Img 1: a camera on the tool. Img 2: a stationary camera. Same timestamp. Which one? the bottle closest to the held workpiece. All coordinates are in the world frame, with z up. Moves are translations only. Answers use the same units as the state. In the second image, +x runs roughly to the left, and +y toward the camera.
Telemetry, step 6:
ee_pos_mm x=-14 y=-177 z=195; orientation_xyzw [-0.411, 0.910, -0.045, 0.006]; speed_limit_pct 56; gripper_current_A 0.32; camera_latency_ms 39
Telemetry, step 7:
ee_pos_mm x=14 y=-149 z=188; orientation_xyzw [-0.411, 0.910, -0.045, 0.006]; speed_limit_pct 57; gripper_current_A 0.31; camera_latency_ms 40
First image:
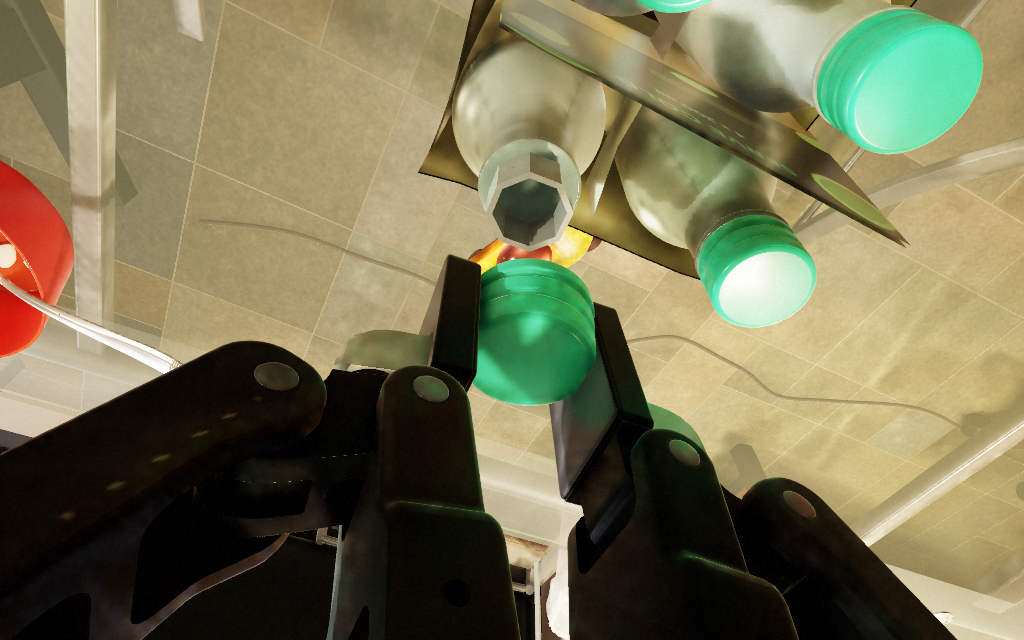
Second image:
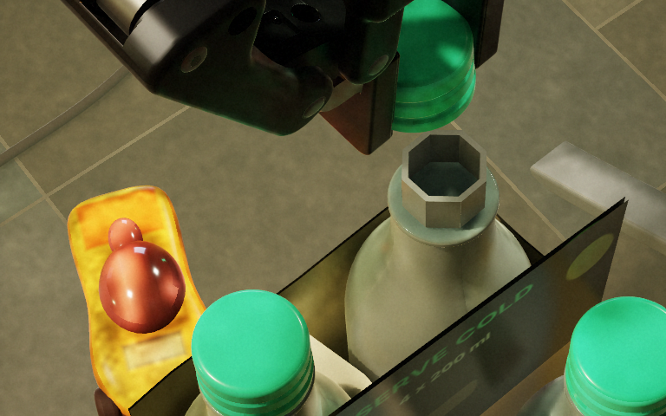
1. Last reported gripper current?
0.31 A

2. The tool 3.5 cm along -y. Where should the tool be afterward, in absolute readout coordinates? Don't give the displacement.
x=14 y=-184 z=188

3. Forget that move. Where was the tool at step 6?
x=-14 y=-177 z=195
